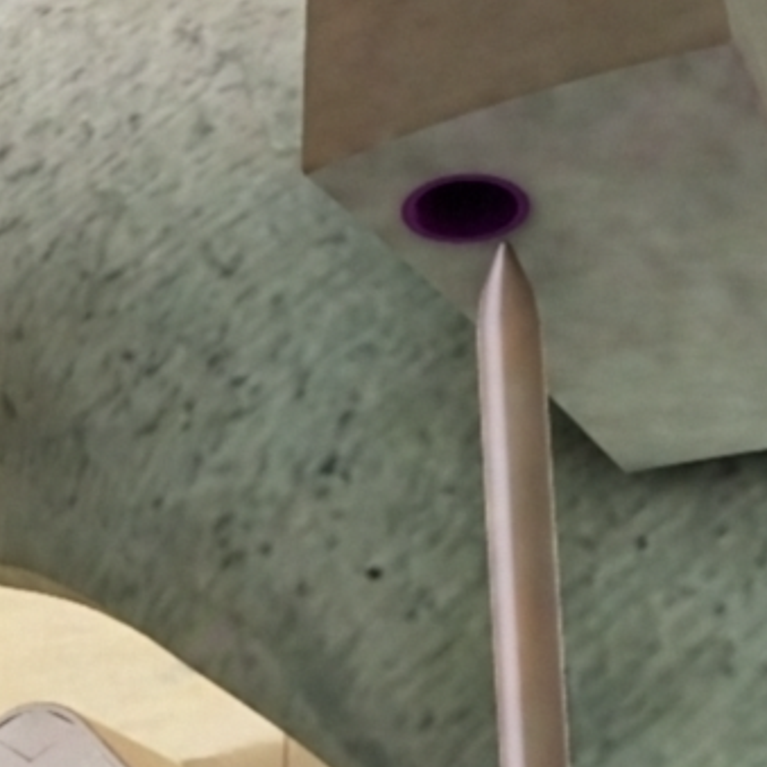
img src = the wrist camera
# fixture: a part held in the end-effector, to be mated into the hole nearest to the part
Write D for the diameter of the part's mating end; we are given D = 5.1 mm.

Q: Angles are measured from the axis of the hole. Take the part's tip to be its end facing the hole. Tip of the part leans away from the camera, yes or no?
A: No

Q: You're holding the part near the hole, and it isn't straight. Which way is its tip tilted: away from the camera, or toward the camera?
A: toward

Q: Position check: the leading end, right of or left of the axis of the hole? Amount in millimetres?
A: right, 3.0 mm

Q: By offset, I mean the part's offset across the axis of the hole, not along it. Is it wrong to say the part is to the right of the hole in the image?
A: No

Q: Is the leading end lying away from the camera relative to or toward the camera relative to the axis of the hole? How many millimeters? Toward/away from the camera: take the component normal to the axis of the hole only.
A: away, 0.4 mm

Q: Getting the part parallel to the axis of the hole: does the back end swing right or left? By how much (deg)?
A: right, 0.8°

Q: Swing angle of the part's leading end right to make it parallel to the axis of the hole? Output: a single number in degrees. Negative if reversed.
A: -0.8
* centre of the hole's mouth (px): (465, 209)
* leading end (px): (505, 245)
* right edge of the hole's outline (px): (519, 206)
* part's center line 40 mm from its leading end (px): (529, 691)
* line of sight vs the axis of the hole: 51.9°

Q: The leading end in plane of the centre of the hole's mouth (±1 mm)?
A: no
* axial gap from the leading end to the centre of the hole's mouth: 4.1 mm
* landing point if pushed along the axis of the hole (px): (502, 209)
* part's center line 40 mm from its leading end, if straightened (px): (536, 682)
